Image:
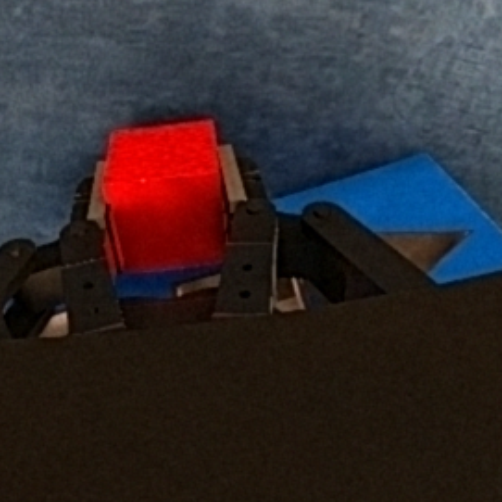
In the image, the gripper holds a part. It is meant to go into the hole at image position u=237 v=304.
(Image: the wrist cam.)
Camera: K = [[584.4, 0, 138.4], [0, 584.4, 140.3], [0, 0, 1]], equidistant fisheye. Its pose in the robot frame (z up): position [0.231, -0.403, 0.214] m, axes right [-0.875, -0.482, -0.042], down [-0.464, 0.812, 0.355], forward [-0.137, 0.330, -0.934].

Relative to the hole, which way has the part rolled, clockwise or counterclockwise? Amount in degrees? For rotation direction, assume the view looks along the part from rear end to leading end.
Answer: Clockwise, 2 degrees
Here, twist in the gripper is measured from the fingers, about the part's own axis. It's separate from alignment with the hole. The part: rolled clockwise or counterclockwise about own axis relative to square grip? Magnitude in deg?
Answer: Clockwise, 2 degrees
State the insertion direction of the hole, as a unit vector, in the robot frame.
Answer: [-0.74, 0.67, 0.00]
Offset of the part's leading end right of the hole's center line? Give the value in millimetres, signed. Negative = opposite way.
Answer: -12.5
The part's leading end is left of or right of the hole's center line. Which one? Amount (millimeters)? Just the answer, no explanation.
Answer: Left, 12.5 mm
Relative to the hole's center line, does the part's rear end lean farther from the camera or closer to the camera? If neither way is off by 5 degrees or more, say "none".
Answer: Closer
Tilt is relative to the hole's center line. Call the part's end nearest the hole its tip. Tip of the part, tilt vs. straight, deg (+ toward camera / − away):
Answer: -8°
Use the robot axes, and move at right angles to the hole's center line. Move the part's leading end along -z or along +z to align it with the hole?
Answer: +z
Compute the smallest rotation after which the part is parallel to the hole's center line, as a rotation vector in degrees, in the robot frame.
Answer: [5, 5, 10]
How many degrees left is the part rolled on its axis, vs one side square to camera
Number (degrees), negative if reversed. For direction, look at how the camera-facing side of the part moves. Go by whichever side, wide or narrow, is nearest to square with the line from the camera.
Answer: 5
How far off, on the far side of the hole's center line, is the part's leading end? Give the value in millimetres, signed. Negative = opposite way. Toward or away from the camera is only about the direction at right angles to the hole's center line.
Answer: 26.6
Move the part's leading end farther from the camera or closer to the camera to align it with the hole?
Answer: Closer
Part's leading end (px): (174, 237)
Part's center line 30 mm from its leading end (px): (163, 162)
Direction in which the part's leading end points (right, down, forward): [0.16, 0.88, 0.45]
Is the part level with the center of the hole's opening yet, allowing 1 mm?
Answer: No
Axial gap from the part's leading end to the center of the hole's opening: 16.7 mm
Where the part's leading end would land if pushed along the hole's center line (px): (188, 274)
